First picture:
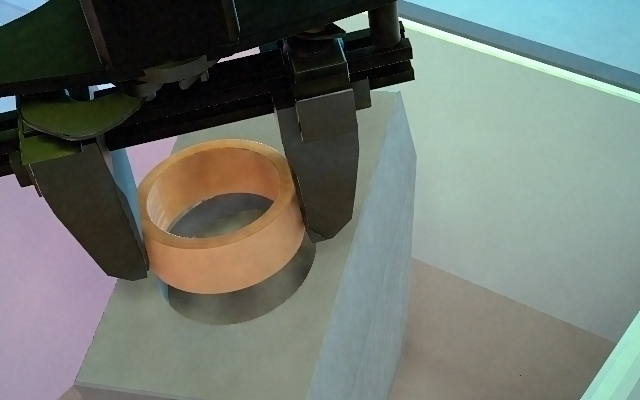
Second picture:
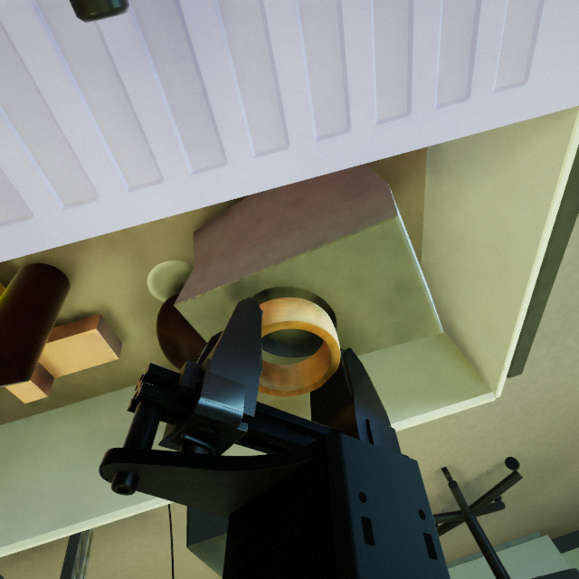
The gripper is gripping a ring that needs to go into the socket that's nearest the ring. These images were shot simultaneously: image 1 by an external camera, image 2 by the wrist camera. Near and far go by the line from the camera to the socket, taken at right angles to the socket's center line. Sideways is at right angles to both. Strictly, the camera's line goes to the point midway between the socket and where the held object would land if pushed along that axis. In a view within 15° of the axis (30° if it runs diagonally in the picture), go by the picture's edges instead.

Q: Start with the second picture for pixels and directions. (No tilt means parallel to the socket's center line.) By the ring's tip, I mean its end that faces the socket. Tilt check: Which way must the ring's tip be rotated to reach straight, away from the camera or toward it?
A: The tip must be rotated 5° toward the camera.
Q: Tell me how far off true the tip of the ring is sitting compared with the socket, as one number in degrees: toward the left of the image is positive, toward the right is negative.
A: 10°
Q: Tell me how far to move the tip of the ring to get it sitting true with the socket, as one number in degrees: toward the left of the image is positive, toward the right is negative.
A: -10°
